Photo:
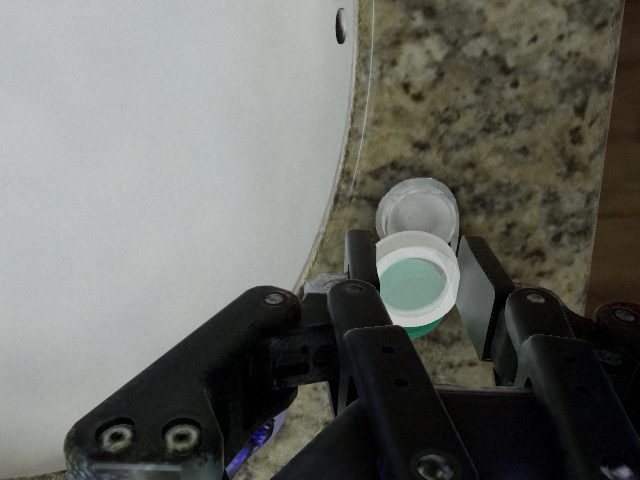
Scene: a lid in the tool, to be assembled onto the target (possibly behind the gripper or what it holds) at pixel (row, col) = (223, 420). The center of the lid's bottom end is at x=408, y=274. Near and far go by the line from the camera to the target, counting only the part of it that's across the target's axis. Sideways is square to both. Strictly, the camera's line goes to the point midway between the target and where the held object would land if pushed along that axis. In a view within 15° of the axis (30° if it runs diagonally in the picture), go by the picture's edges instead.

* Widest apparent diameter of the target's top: 74 px
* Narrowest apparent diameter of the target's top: 66 px
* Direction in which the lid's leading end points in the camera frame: [0.01, -0.46, 0.89]
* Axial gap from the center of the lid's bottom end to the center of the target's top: 28.7 mm
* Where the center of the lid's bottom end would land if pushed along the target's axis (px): x=391, y=240
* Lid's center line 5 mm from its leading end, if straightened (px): x=412, y=281
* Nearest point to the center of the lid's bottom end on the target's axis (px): x=443, y=255

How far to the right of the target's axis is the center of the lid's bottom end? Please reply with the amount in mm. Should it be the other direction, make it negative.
-12.5

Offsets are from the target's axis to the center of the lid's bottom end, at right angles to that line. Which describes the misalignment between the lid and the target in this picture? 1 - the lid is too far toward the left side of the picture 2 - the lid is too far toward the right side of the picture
1

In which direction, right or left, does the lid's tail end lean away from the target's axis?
Left

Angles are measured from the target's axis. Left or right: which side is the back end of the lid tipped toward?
Left

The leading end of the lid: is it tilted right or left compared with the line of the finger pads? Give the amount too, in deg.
0.2° left
